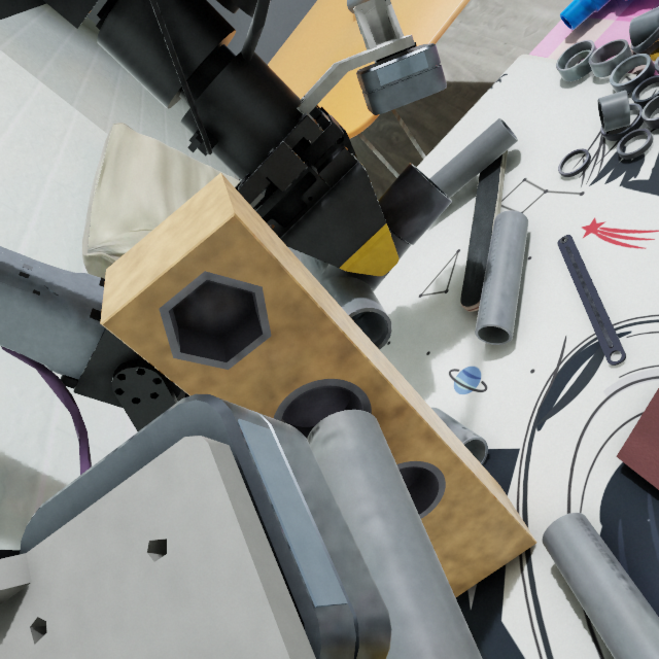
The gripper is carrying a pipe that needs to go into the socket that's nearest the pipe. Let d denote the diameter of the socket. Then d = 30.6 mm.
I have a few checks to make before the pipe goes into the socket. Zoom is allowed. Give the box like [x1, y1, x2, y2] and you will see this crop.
[120, 269, 510, 659]
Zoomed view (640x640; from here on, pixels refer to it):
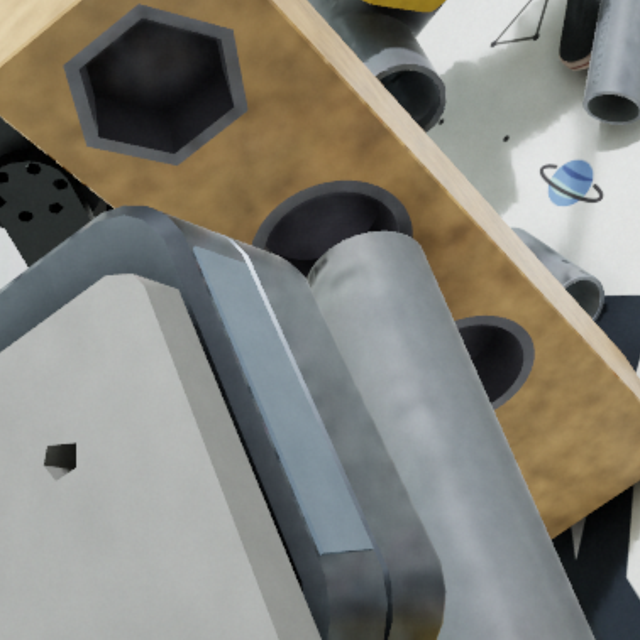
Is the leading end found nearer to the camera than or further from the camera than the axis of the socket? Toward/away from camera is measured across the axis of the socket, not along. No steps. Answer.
further
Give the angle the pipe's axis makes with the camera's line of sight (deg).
52 deg
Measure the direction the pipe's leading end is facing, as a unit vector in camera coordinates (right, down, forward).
[-0.27, -0.62, 0.73]
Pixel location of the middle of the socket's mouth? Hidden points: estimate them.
(332, 249)
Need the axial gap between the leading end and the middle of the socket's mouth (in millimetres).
8 mm
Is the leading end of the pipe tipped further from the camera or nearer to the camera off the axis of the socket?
nearer
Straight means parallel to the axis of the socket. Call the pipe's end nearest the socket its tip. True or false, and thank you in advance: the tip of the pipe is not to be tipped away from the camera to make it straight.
False
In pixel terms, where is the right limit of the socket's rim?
(397, 223)
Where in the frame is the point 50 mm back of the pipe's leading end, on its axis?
(444, 482)
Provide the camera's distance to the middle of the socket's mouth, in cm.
23.3 cm
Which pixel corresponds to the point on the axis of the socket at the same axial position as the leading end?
(341, 273)
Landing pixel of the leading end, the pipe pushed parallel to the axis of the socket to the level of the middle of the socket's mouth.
(355, 249)
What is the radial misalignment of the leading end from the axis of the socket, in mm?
5 mm
